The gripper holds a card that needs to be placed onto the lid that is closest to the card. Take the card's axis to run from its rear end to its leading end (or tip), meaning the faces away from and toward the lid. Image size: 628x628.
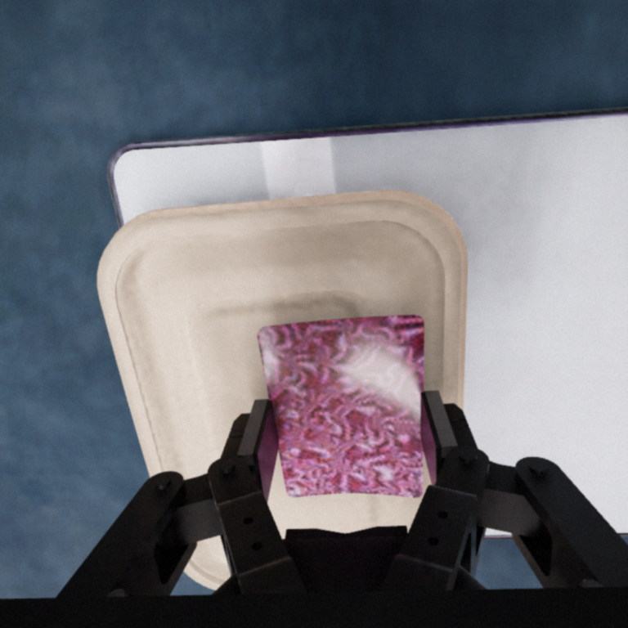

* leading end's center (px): (351, 415)
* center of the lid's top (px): (293, 437)
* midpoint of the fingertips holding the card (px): (347, 420)
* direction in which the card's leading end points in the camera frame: [0.03, -0.52, 0.85]
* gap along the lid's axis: 11.0 mm
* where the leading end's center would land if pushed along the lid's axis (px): (351, 398)
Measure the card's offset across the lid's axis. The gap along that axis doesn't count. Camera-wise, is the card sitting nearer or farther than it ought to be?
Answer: nearer
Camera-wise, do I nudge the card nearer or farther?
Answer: farther
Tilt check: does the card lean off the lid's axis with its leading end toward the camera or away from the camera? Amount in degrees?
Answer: toward, 5.7°
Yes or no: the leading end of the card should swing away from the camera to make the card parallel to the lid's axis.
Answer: yes
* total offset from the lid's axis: 31.4 mm
